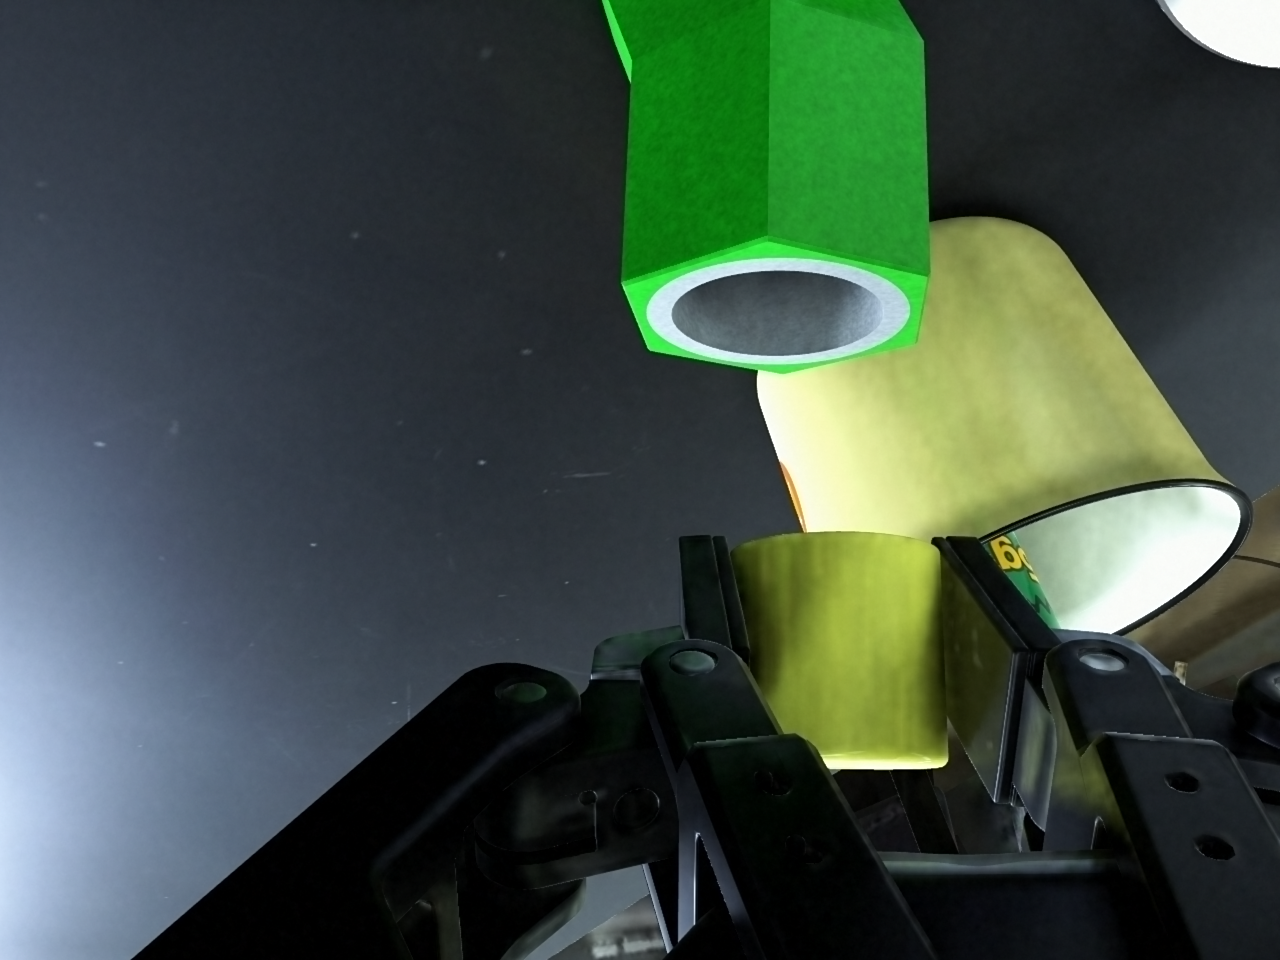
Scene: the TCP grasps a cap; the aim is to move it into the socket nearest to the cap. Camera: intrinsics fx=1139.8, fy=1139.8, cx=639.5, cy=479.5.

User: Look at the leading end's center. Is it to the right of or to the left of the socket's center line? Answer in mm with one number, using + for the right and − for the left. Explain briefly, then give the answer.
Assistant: Leading end at (833, 554), socket at (776, 317)
Gap along the axis ≈ 34.3 mm
Pushed straight in, it lands at (831, 336)
Its miss has a component of 55.5 px to the right
Scale that way ≈ 6.69 px/mm
Offset = 55.5 / 6.69 = 8.3 mm
Answer: +8.3

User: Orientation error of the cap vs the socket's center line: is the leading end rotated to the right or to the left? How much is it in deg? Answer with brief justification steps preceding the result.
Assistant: Leading end at (833, 554)
20 mm back along its center line: (836, 693)
If it were straight, that would be at (833, 693)
The difference has a component of 2.4 px to the right
At about 7.2 px/mm, that's 2.4 / 7.2 = 0.3 mm
Its tail end leans asin(0.3 / 20) = 1° that way, so its leading end points to the left
Answer: left, 1°

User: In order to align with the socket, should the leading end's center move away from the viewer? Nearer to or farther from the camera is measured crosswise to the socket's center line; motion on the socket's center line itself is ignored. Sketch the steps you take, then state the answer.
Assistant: Leading end at (833, 554), socket at (776, 317)
Gap along the axis ≈ 34.3 mm
Pushed straight in, it lands at (831, 336)
Its miss has a component of 20.1 px away from the viewer
Scale that way ≈ 2.62 px/mm
Offset = 20.1 / 2.62 = 7.7 mm
Answer: no

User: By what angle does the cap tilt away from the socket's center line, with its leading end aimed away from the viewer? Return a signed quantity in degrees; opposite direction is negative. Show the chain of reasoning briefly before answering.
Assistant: If it were straight, the cap would be seen about 78° from end-on
It's seen about 78° from end-on
Its tail end leans 78 - 78 = 0°
Answer: 0
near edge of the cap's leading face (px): (835, 530)
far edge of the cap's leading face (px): (830, 575)
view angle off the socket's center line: 66°
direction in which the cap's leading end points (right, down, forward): [0.03, -0.96, 0.28]
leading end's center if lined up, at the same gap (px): (774, 542)
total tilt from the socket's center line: 1°
